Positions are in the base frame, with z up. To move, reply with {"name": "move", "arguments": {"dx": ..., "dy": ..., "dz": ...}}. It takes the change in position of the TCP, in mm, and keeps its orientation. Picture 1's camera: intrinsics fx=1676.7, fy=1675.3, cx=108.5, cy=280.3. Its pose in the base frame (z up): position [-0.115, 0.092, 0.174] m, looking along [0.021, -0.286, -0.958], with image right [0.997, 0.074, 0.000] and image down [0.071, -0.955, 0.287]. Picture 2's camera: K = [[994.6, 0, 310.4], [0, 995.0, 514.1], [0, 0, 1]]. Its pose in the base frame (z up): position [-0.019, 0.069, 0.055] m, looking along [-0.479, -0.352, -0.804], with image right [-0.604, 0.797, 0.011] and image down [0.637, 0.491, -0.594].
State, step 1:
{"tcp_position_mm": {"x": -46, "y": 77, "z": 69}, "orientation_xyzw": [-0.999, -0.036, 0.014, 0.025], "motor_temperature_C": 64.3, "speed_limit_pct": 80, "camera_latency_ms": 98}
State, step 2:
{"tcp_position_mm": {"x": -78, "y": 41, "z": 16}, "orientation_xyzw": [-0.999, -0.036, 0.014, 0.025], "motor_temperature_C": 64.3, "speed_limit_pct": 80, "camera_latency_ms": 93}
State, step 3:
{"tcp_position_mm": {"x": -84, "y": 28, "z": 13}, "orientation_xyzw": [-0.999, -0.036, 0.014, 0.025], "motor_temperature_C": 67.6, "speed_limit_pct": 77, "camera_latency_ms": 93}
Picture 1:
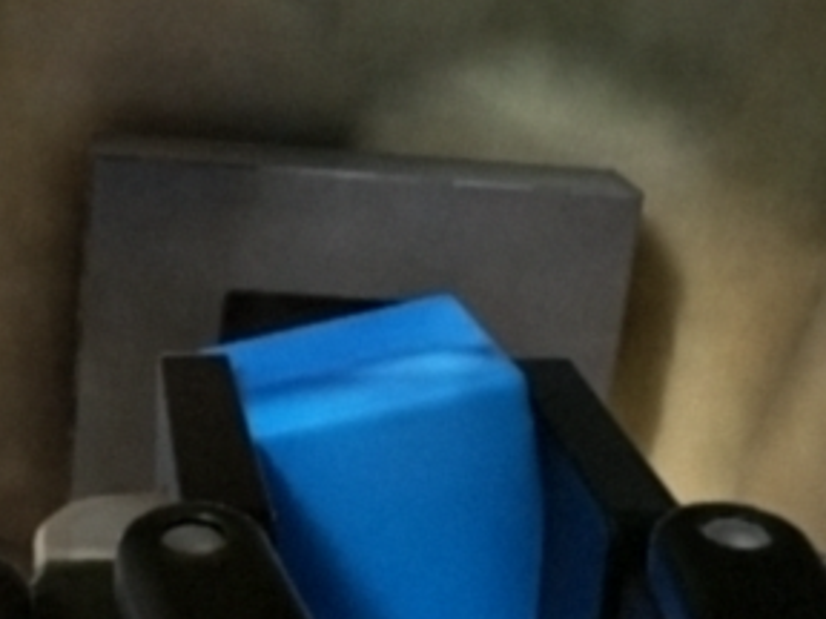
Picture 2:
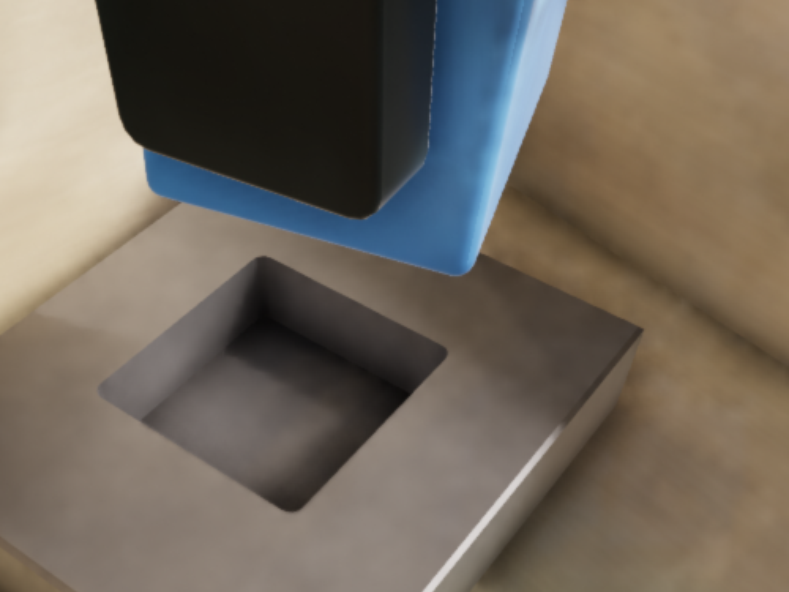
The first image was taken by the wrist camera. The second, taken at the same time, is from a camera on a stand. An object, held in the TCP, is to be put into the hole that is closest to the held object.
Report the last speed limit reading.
77%
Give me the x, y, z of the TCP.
{"x": -84, "y": 28, "z": 13}
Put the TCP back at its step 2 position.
{"name": "move", "arguments": {"dx": 6, "dy": 13, "dz": 3}}
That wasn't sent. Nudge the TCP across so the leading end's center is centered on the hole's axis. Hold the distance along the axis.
{"name": "move", "arguments": {"dx": 3, "dy": -7, "dz": 0}}
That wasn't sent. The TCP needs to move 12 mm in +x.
{"name": "move", "arguments": {"dx": 12, "dy": 0, "dz": 0}}
